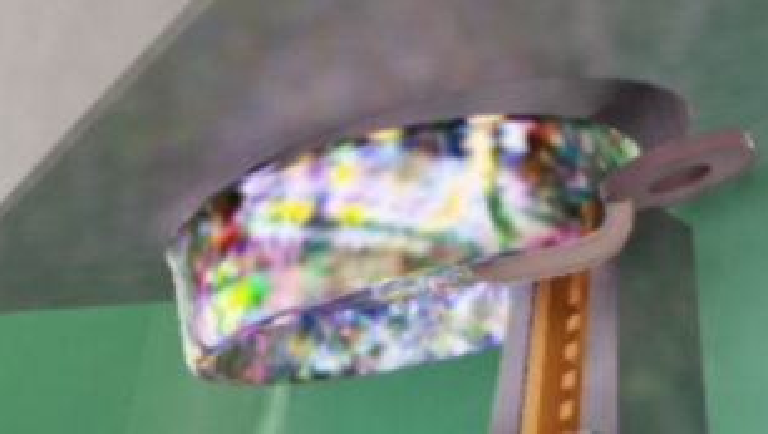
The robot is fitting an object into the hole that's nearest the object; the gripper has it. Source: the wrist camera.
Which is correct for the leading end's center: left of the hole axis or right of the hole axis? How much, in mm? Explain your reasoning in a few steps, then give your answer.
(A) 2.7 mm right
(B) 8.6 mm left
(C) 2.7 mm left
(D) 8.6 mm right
Leading end at (417, 202), hole at (467, 179)
Gap along the axis ≈ 1.6 mm
Pushed straight in, it lands at (415, 193)
Its miss has a component of 53.7 px left
Scale that way ≈ 6.27 px/mm
Offset = 53.7 / 6.27 = 8.6 mm
Final answer: B
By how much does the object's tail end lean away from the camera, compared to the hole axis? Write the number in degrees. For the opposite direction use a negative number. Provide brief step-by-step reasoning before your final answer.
Leading end at (417, 202)
20 mm back along its center line: (442, 321)
If it were straight, that would be at (443, 321)
The difference has a component of 0.4 px toward the camera
At about 1.14 px/mm, that's 0.4 / 1.14 = 0.4 mm
Its tail end leans asin(0.4 / 20) = 1° that way, so its leading end points away from the camera
Final answer: -1
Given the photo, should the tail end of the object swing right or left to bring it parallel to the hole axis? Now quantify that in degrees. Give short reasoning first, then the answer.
Leading end at (417, 202)
20 mm back along its center line: (442, 321)
If it were straight, that would be at (443, 321)
The difference has a component of 0.9 px left
At about 6.55 px/mm, that's 0.9 / 6.55 = 0.1 mm
Its tail end leans asin(0.1 / 20) = 0° that way
Final answer: 0°
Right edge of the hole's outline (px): (689, 130)
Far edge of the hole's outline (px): (475, 237)
